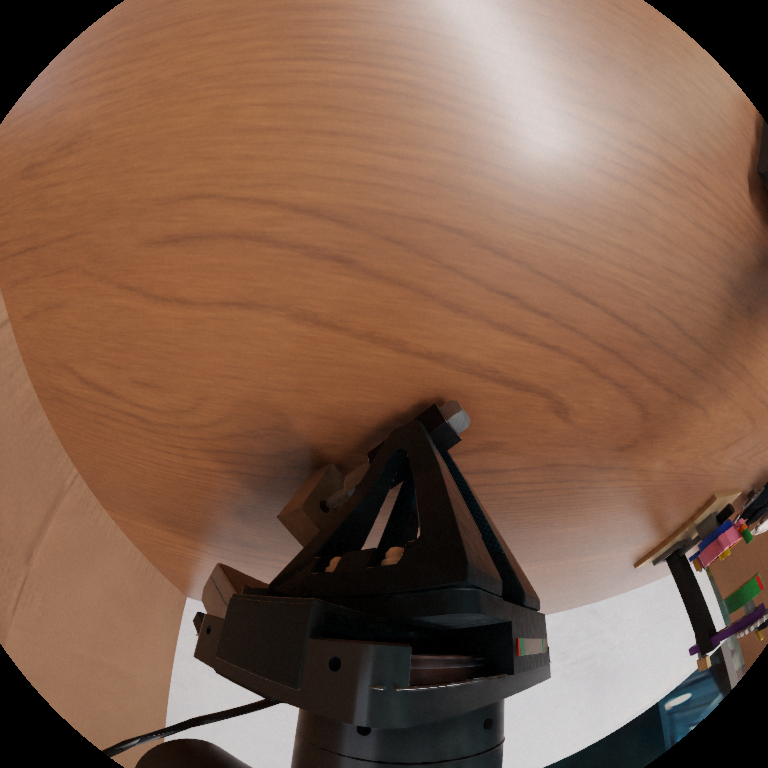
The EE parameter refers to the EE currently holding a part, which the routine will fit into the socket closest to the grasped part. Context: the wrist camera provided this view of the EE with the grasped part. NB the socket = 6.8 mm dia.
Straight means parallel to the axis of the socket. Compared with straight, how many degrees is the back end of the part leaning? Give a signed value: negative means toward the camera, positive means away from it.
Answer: +7°
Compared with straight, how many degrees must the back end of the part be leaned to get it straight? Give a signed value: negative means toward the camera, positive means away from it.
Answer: -7°
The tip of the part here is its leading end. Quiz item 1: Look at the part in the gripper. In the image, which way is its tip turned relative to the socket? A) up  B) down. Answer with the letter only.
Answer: B
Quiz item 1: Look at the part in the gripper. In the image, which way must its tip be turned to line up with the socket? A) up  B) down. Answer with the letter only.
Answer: A
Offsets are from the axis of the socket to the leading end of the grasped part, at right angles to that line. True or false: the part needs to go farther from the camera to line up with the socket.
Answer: True
